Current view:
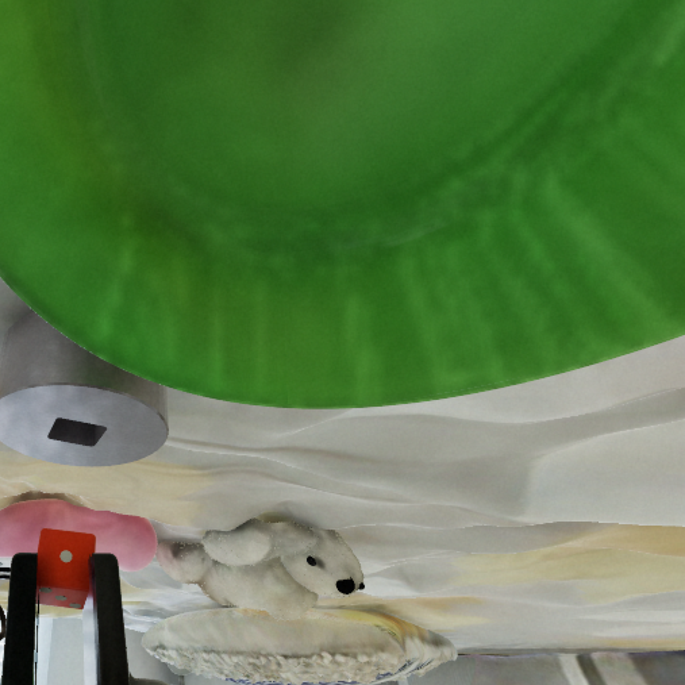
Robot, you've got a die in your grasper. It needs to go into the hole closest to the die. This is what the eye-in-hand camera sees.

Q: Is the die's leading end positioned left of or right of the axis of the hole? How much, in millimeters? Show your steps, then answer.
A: Leading end at [66, 541], hole at [76, 433]
Gap along the axis ≈ 33.4 mm
Pushed straight in, it lands at [77, 435]
Its miss has a component of 1.0 px right
Scale that way ≈ 3.09 px/mm
Offset = 1.0 / 3.09 = 0.3 mm
Answer: Right, 0.3 mm

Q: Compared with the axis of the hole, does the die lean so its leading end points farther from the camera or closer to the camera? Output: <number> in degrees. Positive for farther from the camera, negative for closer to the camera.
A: 14

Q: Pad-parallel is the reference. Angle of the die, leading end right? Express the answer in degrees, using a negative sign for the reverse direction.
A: 6

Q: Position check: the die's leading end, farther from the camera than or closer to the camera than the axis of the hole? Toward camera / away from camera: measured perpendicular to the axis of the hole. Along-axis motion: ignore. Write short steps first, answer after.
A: Leading end at [66, 541], hole at [76, 433]
Gap along the axis ≈ 33.4 mm
Pushed straight in, it lands at [77, 435]
Its miss has a component of 2.8 px farther from the camera
Scale that way ≈ 1.34 px/mm
Offset = 2.8 / 1.34 = 2.1 mm
Answer: Farther

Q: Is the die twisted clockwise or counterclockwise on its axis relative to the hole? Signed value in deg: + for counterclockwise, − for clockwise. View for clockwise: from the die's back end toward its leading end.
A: 10
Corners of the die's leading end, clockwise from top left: [41, 525], [96, 532], [90, 556], [39, 550]
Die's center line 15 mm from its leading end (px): [61, 596]
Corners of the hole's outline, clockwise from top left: [56, 416], [108, 427], [93, 447], [46, 438]
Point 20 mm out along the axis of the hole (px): [70, 493]
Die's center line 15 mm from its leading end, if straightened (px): [61, 599]
